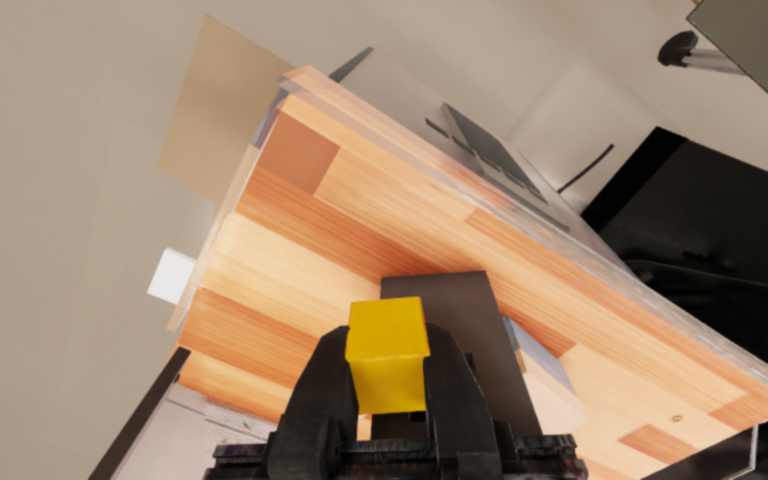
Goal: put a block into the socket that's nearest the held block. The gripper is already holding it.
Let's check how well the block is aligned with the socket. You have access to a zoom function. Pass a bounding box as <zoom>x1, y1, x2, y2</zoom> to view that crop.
<zoom>280, 190, 550, 460</zoom>
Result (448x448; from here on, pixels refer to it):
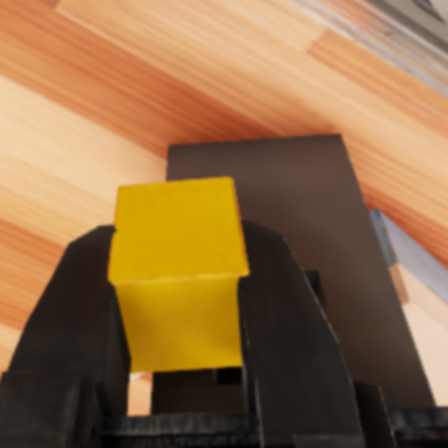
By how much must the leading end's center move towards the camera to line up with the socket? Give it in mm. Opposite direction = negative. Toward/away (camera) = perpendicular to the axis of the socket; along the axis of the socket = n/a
1
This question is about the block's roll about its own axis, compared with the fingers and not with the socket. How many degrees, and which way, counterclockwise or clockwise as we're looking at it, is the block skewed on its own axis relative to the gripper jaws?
2 degrees counterclockwise
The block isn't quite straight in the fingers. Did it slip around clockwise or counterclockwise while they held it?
It slipped around counterclockwise, 2 degrees.
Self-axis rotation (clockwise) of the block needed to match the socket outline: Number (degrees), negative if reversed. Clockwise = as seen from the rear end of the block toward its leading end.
2
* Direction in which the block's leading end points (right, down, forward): [0.10, 0.86, 0.50]
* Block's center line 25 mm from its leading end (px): (178, 238)
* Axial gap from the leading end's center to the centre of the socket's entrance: 4 mm
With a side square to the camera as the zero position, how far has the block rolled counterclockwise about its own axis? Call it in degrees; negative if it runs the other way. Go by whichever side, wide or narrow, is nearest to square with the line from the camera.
-5
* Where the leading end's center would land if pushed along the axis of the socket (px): (190, 324)
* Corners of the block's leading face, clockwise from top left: (133, 269), (240, 261), (254, 366), (127, 375)
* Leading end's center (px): (188, 313)
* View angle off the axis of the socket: 36 degrees
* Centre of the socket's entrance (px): (270, 322)
